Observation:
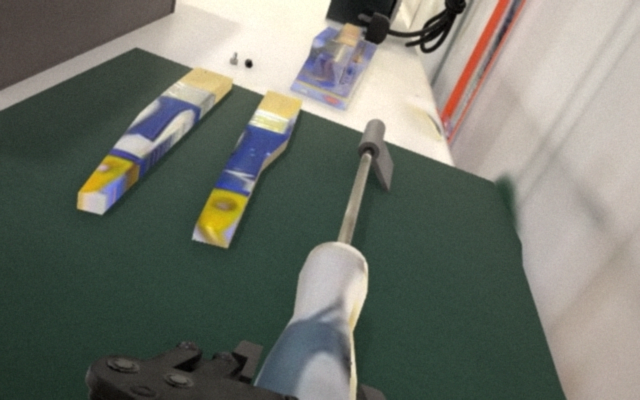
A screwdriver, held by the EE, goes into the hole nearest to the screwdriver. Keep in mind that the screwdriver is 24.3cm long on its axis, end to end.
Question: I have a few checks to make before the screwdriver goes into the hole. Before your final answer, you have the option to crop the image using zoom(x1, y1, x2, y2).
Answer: zoom(330, 90, 430, 190)
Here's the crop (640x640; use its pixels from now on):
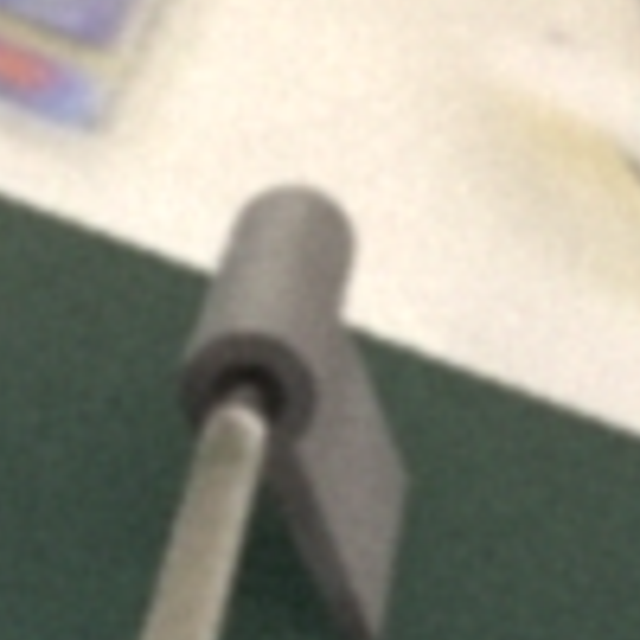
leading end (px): [246, 393]
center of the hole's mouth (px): [247, 395]
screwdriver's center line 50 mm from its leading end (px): [188, 633]
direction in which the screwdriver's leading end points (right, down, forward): [0.19, -0.50, 0.85]
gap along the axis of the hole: 3 mm
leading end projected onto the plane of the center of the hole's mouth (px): [249, 381]
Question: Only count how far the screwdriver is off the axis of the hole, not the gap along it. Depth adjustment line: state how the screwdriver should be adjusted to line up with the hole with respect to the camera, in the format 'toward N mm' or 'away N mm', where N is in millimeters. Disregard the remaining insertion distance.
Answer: away 2 mm
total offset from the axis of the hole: 2 mm
